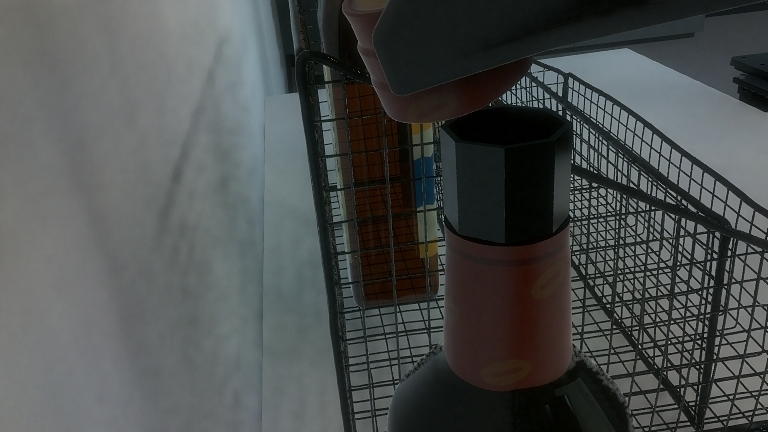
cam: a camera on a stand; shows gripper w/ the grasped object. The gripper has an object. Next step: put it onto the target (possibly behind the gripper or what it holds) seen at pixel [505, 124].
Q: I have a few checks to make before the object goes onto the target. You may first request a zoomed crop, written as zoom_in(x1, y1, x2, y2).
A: zoom_in(300, 0, 710, 410)
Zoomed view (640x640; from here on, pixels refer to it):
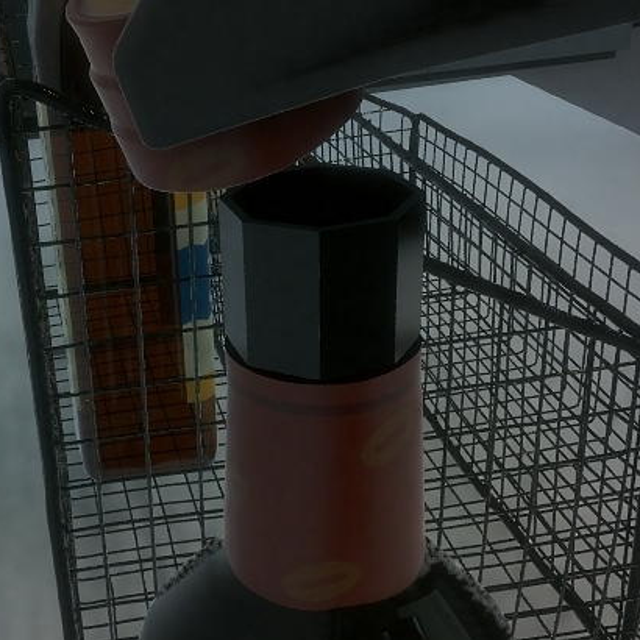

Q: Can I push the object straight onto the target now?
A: No. Tilt the object's rear end 16° right and 10° to the far side, pivoting on its lower end. Move the object 9.2 mm right and 2.2 mm to the near side. Then guide it straight on.
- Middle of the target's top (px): (320, 194)
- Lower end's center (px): (248, 134)
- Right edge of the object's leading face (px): (367, 96)
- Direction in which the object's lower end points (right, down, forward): [0.38, 0.76, 0.53]
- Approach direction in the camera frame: [0.08, 0.89, 0.45]
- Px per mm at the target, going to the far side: 2.5
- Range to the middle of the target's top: 14.6 cm
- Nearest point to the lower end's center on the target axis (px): (320, 135)
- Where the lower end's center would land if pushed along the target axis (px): (251, 191)
